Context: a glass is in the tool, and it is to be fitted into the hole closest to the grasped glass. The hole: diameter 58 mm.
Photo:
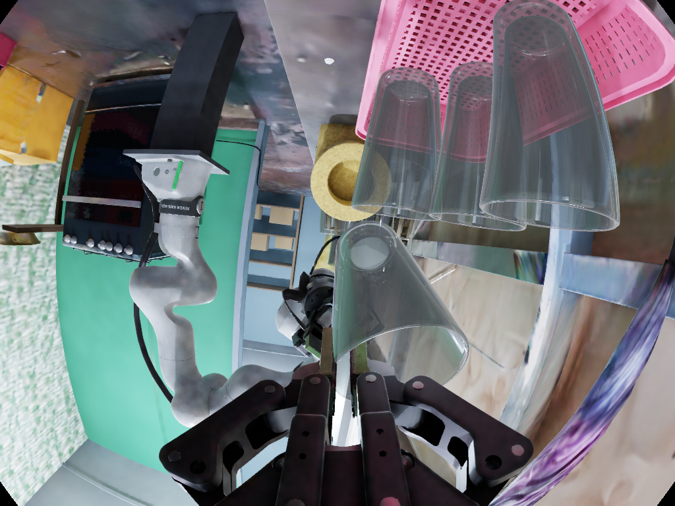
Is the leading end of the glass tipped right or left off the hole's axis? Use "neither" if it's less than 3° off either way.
neither
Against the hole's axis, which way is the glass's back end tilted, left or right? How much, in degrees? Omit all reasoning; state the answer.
0°
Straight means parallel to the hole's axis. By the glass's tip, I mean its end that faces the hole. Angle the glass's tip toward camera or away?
away
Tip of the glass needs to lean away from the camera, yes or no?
Yes
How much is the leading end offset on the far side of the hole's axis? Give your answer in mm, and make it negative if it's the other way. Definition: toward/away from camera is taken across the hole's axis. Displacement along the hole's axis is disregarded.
30
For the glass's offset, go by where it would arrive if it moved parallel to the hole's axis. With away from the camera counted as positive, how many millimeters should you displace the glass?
-30 mm
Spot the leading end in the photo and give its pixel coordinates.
(367, 248)
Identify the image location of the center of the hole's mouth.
(351, 183)
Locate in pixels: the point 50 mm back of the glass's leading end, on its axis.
(378, 286)
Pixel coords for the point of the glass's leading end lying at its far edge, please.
(375, 273)
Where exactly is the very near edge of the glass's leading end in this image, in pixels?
(359, 221)
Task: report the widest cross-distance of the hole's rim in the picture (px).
48 px
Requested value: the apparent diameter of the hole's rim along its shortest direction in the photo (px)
47 px
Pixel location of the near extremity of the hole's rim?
(344, 160)
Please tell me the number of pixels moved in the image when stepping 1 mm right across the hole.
0.8
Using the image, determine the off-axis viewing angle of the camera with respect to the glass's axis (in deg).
33°
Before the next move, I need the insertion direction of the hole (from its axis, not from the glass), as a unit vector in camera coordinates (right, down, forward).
[-0.02, -0.44, 0.90]
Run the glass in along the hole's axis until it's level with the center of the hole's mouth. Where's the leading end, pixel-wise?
(355, 206)
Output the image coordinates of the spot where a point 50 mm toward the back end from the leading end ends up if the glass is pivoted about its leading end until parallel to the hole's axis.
(376, 280)
